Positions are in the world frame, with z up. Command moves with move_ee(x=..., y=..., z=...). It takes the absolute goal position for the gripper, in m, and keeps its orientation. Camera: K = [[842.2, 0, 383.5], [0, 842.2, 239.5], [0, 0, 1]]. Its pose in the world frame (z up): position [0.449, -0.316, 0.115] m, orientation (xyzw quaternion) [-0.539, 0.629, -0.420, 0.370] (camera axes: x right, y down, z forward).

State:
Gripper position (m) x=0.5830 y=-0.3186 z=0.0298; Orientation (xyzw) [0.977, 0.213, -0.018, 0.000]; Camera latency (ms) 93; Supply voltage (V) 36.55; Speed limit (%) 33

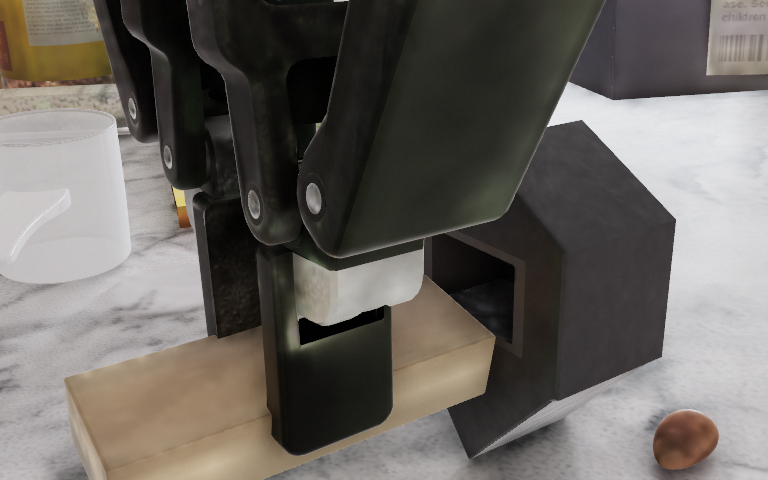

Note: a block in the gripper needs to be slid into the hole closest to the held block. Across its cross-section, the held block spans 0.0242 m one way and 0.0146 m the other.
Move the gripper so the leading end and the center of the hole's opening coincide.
move_ee(x=0.5833, y=-0.3217, z=0.0405)

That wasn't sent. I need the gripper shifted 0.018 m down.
move_ee(x=0.5830, y=-0.3186, z=0.0118)
